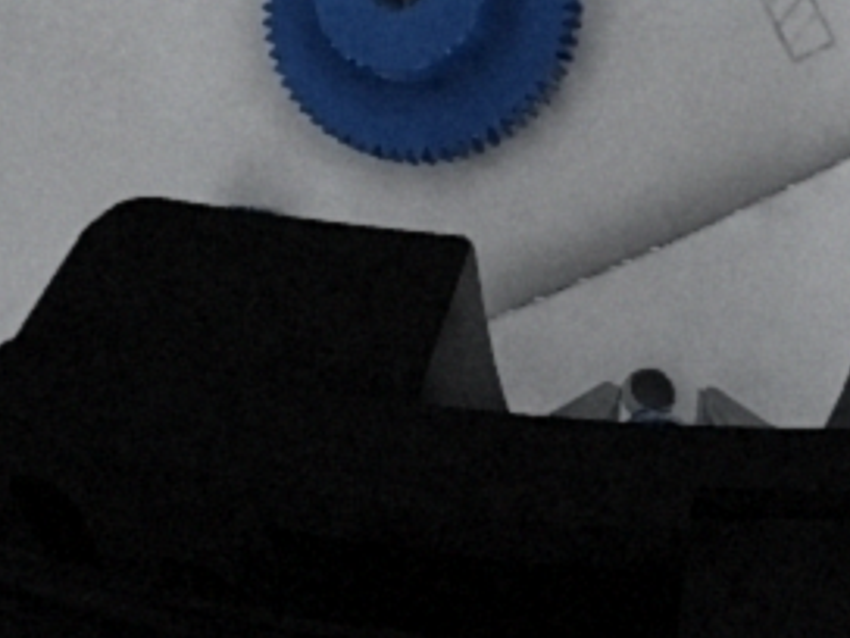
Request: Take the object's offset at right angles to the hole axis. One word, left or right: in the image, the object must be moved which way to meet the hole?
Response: left
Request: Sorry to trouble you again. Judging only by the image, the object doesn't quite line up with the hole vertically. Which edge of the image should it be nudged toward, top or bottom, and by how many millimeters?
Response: Top, 4.9 mm
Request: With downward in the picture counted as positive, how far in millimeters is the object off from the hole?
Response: +4.9 mm
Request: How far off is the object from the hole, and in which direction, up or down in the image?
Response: 4.9 mm down
